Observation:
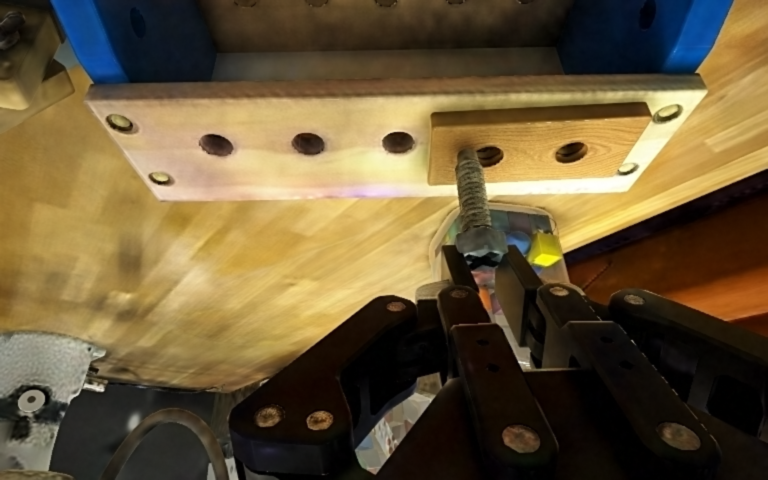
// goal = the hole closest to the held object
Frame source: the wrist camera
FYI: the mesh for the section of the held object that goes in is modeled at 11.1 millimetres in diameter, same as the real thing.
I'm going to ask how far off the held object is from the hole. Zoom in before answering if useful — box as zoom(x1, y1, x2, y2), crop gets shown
zoom(430, 100, 560, 230)
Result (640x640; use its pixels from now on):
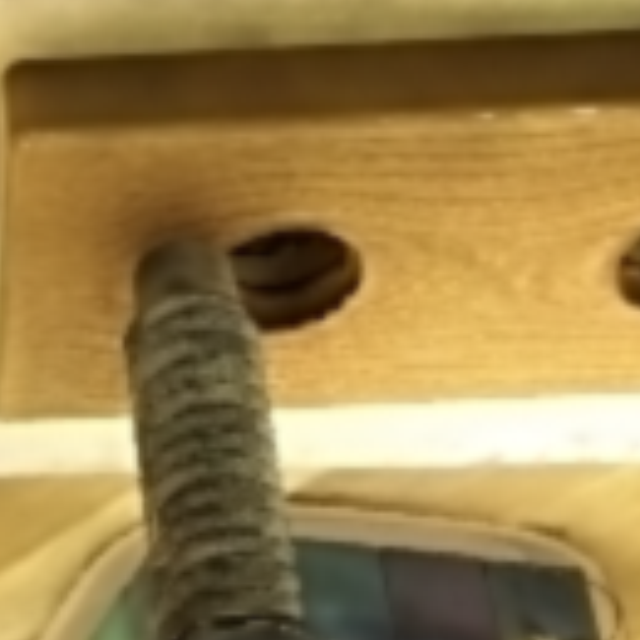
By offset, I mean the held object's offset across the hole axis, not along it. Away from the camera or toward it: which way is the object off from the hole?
toward
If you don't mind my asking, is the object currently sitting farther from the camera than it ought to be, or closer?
closer
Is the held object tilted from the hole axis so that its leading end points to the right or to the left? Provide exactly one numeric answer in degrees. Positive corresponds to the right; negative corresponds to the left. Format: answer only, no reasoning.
1
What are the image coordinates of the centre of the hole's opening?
(282, 282)
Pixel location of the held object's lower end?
(180, 267)
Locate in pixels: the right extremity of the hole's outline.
(361, 267)
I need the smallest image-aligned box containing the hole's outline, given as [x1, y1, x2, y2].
[205, 231, 360, 331]
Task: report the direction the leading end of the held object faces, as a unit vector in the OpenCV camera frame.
[-0.01, -0.87, 0.49]
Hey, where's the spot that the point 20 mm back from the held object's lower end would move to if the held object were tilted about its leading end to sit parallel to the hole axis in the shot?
(209, 456)
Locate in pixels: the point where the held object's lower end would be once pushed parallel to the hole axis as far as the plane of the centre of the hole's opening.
(178, 249)
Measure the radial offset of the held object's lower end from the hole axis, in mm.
11
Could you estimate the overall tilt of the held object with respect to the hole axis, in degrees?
1
